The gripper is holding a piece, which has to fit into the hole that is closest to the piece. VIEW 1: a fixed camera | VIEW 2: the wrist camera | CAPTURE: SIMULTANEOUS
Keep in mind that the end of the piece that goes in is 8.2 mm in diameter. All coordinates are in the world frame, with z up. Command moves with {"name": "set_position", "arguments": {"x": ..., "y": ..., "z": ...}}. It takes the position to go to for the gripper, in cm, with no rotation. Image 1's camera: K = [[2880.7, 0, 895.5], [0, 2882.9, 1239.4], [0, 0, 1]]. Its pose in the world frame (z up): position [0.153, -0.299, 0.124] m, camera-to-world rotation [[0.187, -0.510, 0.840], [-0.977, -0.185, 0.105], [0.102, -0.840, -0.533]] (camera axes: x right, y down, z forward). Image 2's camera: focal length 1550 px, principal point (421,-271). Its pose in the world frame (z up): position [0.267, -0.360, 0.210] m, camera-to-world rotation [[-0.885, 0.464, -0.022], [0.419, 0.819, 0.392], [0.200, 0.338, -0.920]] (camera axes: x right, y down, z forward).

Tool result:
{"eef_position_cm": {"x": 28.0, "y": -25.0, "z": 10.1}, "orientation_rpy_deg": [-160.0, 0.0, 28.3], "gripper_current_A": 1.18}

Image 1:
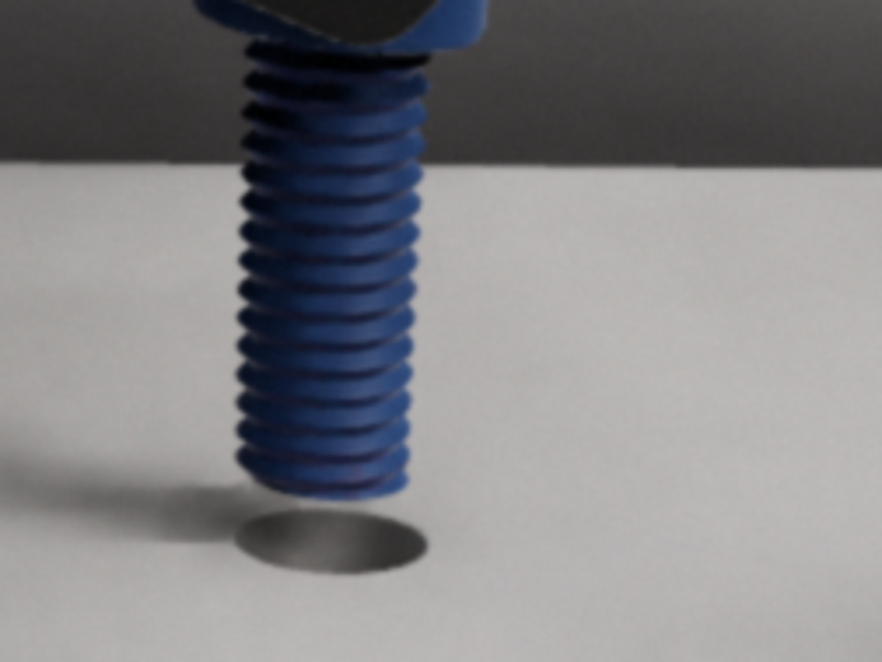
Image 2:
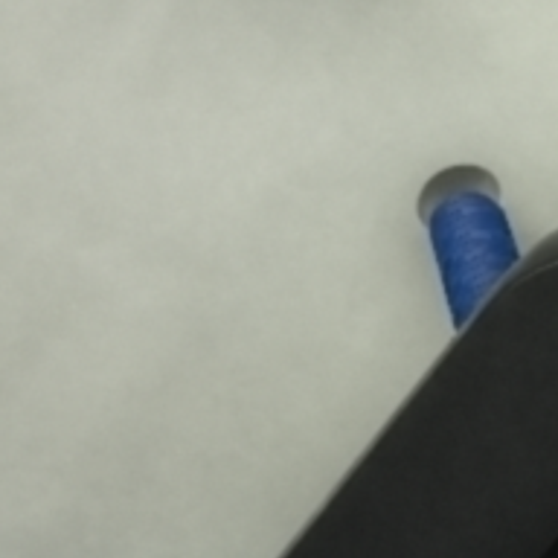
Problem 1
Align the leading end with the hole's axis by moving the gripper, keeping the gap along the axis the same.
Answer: {"name": "set_position", "arguments": {"x": 28.0, "y": -25.0, "z": 10.1}}
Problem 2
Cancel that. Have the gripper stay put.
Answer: {"name": "set_position", "arguments": {"x": 28.0, "y": -25.0, "z": 10.1}}
